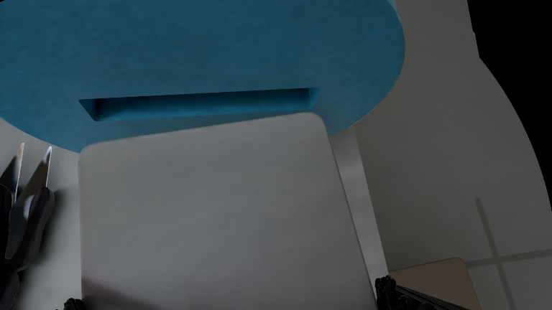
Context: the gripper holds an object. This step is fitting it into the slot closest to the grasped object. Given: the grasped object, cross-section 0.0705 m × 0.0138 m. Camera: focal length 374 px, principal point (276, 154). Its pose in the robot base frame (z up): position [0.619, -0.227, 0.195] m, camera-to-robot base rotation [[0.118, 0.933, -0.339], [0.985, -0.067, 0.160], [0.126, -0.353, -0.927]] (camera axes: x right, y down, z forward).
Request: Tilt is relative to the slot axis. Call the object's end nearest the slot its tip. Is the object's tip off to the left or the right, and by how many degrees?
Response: The left, 5°
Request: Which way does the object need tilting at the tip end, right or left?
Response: Right
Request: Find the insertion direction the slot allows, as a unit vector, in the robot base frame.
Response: [-1.00, 0.00, 0.00]
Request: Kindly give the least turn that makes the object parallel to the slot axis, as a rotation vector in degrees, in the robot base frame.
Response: [0, 1, -5]
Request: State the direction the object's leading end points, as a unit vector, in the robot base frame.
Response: [-1.00, -0.09, -0.01]
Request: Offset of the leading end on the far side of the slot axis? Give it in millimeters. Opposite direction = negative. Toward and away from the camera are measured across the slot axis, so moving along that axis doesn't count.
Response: -0.3
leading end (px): (207, 134)
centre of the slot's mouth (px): (206, 104)
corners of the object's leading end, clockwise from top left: (80, 142), (318, 108), (309, 128), (98, 160)
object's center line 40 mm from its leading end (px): (229, 268)
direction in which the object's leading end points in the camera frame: [-0.21, -0.92, 0.34]
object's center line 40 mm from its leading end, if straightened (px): (215, 270)
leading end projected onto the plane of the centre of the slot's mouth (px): (205, 104)
